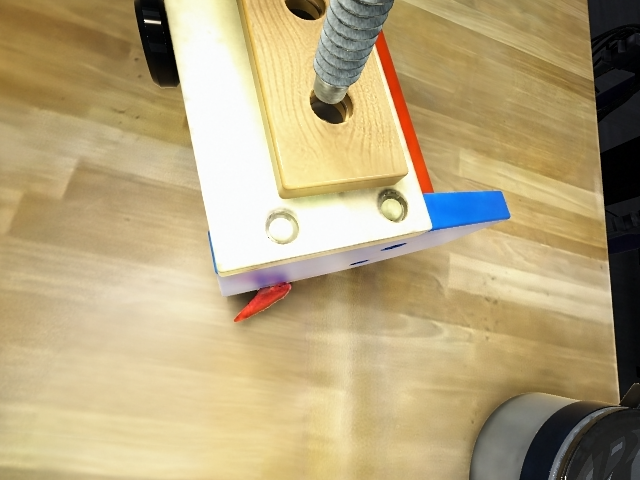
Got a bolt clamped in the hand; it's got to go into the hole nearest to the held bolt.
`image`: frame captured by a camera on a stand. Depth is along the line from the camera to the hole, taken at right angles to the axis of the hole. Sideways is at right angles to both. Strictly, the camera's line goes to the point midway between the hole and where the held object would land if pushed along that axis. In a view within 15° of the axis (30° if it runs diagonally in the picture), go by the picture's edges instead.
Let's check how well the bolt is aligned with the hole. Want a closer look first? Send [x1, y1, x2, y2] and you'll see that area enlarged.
[240, 0, 470, 230]
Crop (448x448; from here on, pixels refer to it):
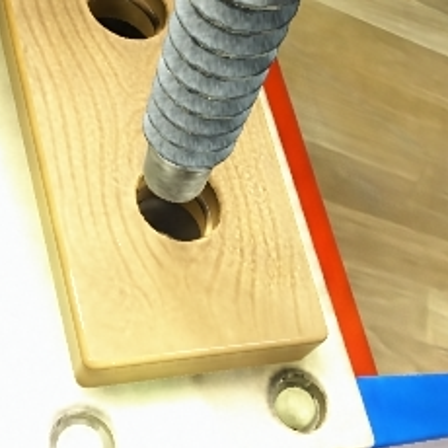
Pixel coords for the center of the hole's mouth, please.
(179, 200)
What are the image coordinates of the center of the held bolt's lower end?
(172, 178)
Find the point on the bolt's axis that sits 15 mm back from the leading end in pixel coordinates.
(207, 80)
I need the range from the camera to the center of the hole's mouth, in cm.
10.6 cm
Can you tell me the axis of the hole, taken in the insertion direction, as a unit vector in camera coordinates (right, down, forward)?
[-0.26, 0.23, 0.94]
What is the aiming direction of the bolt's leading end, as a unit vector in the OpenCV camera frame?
[-0.23, 0.28, 0.93]
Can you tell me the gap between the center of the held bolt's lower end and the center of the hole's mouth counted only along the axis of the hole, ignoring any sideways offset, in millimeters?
12.4 mm
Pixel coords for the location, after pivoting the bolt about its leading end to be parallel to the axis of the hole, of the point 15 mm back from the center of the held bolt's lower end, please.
(211, 87)
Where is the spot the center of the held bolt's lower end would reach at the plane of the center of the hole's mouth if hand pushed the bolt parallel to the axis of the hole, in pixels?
(148, 232)
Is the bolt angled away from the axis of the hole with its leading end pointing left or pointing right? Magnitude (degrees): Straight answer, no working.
right, 2.8°
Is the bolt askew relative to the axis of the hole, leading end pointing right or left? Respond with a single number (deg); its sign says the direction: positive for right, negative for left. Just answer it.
2.8
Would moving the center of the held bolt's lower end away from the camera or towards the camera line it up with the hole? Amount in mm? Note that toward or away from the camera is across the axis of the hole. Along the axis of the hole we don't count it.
away, 7.7 mm
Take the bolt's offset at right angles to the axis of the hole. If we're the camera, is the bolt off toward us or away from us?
toward us
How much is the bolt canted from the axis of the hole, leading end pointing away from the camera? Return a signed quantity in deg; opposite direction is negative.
-2.1
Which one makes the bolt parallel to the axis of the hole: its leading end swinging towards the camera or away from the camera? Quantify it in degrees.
away, 2.1°
